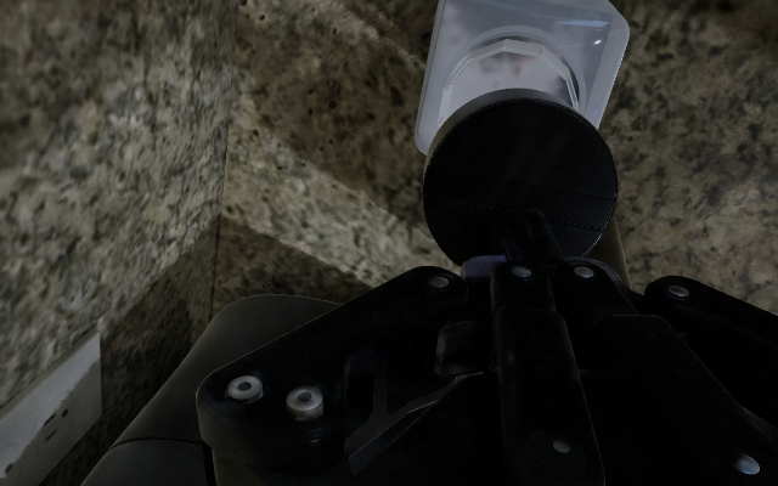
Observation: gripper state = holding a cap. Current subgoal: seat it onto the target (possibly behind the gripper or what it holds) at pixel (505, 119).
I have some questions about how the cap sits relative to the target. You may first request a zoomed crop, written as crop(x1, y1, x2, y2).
crop(360, 0, 680, 320)
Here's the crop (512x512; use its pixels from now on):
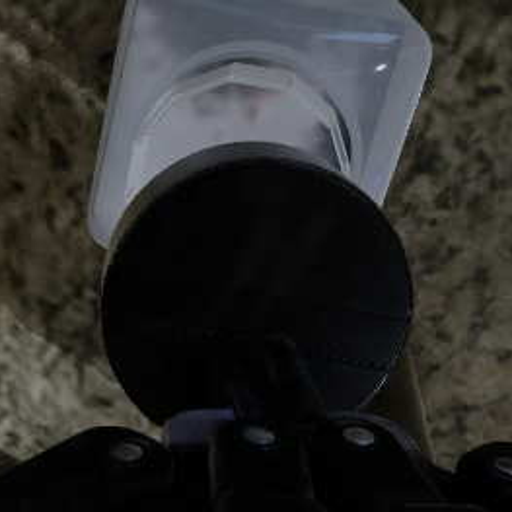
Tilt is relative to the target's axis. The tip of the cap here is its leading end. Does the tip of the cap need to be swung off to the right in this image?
Yes.
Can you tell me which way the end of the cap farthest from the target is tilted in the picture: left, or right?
Right
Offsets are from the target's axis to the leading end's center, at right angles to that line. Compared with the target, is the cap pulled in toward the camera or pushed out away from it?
Pushed out
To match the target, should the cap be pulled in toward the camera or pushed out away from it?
Pulled in
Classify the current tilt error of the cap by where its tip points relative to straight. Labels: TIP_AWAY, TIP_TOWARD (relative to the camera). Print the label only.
TIP_AWAY
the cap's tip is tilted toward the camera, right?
no
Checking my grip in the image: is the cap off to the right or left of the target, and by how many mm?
Right, 5.3 mm
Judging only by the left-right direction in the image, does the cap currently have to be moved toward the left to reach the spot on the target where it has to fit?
Yes
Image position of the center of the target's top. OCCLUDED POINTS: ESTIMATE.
(234, 191)
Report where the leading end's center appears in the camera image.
(241, 283)
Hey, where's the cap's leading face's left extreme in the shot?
(103, 263)
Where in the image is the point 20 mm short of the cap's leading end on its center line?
(253, 315)
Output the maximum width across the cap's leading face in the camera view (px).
286 px
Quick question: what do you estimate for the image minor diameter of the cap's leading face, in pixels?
264 px
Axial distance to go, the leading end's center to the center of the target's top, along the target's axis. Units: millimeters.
28.8 mm
